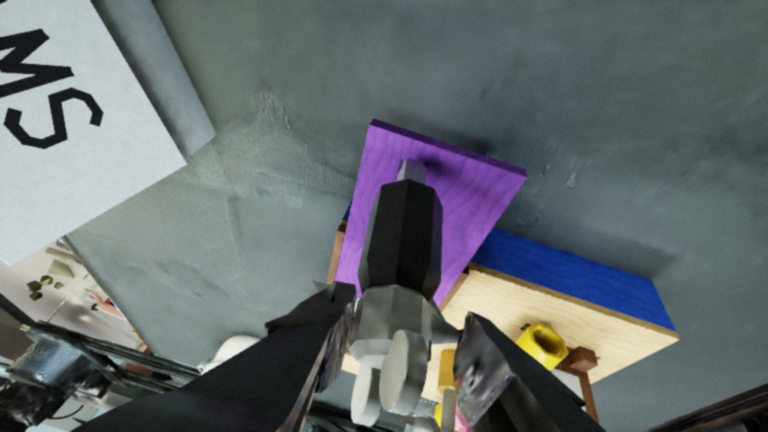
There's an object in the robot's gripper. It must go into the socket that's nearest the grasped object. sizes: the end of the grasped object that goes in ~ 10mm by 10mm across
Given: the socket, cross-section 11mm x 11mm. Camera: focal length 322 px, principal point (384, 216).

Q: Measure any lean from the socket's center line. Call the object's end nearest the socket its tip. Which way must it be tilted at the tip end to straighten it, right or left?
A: right
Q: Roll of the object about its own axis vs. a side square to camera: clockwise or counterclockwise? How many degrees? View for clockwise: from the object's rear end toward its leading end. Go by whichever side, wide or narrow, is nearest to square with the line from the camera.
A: Clockwise, 19 deg
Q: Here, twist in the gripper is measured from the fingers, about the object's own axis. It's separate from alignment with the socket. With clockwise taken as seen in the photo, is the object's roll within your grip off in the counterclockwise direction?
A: No
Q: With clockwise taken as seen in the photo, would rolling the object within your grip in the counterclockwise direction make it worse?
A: No
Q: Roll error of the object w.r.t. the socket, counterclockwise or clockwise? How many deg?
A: Clockwise, 8 deg
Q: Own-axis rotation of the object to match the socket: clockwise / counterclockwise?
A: Counterclockwise
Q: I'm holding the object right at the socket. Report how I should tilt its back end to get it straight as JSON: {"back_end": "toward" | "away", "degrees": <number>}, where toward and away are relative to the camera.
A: {"back_end": "toward", "degrees": 6}
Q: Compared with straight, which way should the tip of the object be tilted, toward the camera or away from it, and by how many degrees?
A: Away from the camera, 6°
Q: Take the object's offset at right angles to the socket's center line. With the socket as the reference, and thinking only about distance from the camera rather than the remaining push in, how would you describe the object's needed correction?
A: Further from the camera
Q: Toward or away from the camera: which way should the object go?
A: Away from the camera
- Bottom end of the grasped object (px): (412, 165)
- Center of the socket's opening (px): (410, 174)
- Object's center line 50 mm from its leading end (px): (400, 257)
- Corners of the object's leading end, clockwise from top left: (407, 156), (424, 162), (416, 175), (400, 168)
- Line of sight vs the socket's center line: 35 deg
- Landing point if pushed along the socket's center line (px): (413, 161)
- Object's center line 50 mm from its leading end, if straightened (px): (389, 245)
